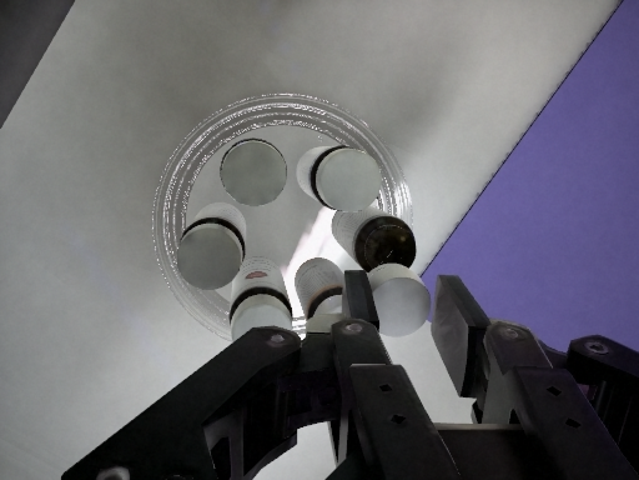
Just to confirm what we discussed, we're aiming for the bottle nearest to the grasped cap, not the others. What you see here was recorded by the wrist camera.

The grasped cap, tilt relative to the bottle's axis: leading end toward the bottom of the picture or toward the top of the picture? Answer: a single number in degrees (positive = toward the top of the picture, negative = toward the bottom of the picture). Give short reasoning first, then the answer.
Leading end at (389, 291)
10 mm back along its center line: (396, 303)
If it were straight, that would be at (397, 299)
The difference has a component of 4.0 px toward the bottom of the picture
At about 2.99 px/mm, that's 4.0 / 2.99 = 1.3 mm
Its back end leans asin(1.3 / 10) = 7° that way, so its leading end points toward the top of the picture
So: 7
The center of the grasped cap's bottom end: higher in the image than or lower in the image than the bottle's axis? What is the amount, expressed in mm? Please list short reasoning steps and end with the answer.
Leading end at (389, 291), bottle at (392, 251)
Gap along the axis ≈ 12.5 mm
Pushed straight on, it lands at (380, 282)
Its miss has a component of 30.3 px toward the bottom of the picture
Scale that way ≈ 2.68 px/mm
Offset = 30.3 / 2.68 = 11.3 mm
So: 11.3 mm lower
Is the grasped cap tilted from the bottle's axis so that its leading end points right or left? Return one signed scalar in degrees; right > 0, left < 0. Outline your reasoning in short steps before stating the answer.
Leading end at (389, 291)
10 mm back along its center line: (396, 303)
If it were straight, that would be at (397, 299)
The difference has a component of 0.6 px left
At about 3.0 px/mm, that's 0.6 / 3.0 = 0.2 mm
Its back end leans asin(0.2 / 10) = 1° that way, so its leading end points right
So: 1
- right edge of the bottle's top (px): (416, 251)
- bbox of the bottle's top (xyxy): [367, 226, 416, 276]
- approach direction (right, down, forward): [-0.13, -0.17, 0.98]
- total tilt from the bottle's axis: 8 deg
